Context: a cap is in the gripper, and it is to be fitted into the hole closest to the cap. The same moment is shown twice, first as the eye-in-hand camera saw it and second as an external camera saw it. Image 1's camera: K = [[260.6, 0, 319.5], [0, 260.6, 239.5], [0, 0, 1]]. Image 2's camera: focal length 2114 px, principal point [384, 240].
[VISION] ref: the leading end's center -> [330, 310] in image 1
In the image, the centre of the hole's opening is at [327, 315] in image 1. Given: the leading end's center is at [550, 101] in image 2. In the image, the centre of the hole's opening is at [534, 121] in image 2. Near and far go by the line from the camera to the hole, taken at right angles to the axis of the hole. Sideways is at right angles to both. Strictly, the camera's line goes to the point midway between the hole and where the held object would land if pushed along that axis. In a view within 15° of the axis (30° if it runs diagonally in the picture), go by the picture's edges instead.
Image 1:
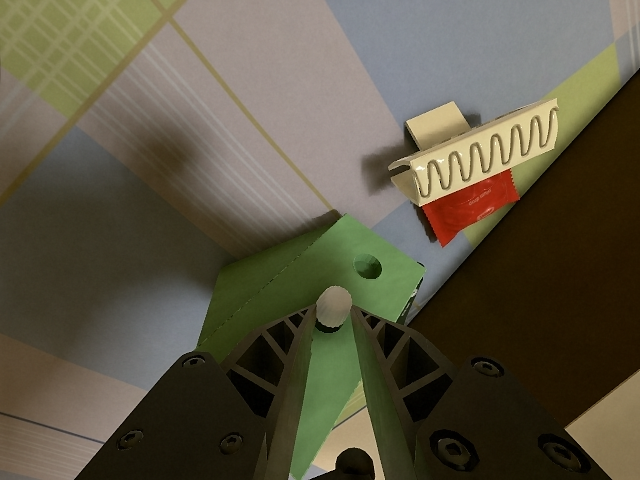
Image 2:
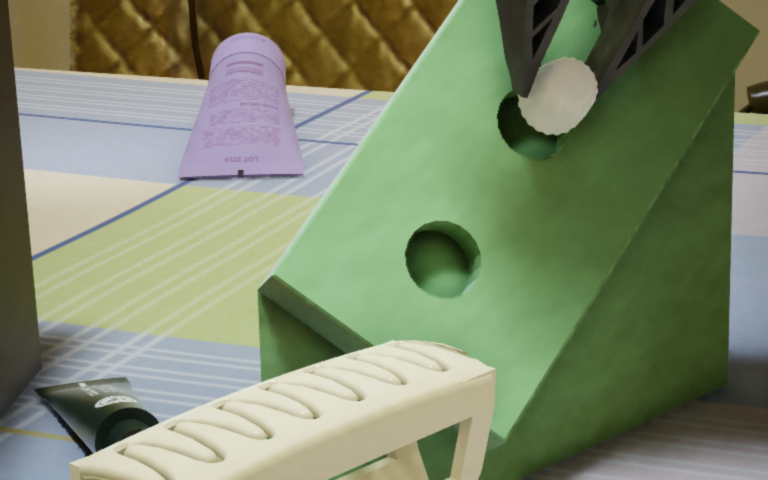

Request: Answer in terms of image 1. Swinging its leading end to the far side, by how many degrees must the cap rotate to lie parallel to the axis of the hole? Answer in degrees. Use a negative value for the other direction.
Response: 1

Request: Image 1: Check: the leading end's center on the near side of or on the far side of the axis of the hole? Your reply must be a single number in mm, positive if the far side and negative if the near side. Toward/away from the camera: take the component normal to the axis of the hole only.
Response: -2

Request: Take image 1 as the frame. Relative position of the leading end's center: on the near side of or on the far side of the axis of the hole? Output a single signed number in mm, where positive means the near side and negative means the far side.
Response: 2

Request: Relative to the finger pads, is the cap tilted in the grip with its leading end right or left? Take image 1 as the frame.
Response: Left
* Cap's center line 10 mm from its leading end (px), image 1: [336, 301]
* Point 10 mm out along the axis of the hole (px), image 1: [332, 307]
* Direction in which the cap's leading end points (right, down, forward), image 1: [-0.20, 0.61, 0.77]
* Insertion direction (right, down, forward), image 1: [-0.20, 0.60, 0.78]
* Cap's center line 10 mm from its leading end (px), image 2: [566, 88]
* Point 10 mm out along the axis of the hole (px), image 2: [549, 108]
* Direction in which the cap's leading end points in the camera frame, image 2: [-0.28, 0.23, 0.93]
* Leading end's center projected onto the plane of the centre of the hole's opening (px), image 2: [535, 114]
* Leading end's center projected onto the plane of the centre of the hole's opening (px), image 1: [326, 318]
